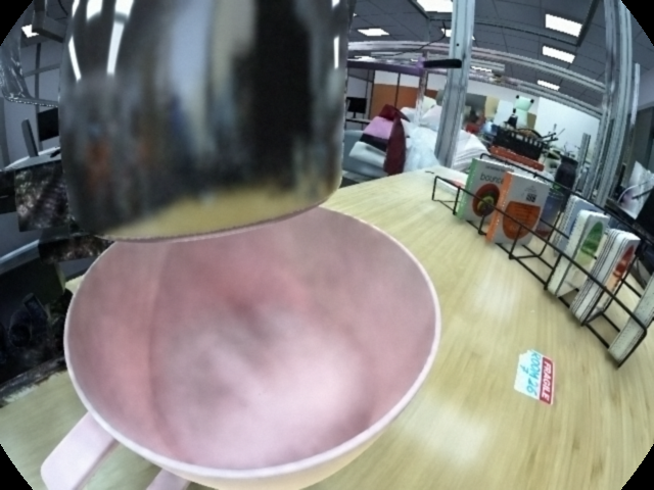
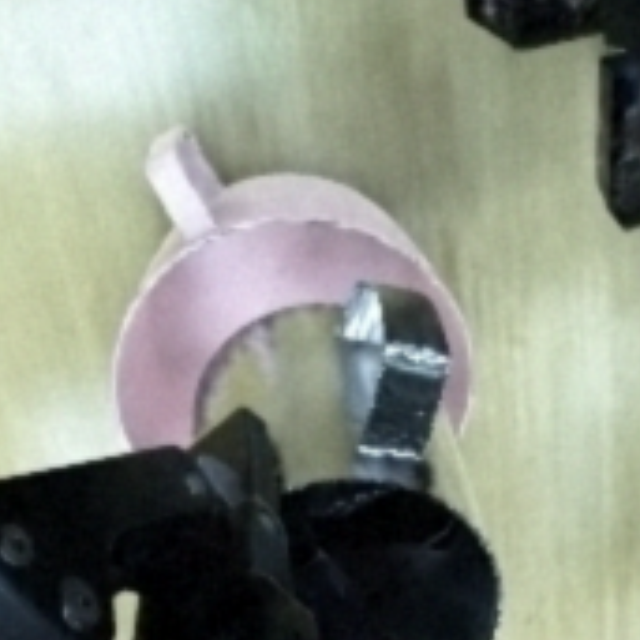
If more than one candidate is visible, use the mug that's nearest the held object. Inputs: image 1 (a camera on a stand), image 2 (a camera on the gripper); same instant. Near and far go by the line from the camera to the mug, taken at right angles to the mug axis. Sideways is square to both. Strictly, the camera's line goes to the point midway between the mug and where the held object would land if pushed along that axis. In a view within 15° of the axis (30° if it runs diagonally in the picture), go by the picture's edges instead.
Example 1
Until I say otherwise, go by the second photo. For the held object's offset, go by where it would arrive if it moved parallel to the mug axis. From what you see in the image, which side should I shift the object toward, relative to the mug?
The left

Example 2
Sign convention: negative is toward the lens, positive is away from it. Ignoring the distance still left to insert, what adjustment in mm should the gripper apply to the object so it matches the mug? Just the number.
7.1
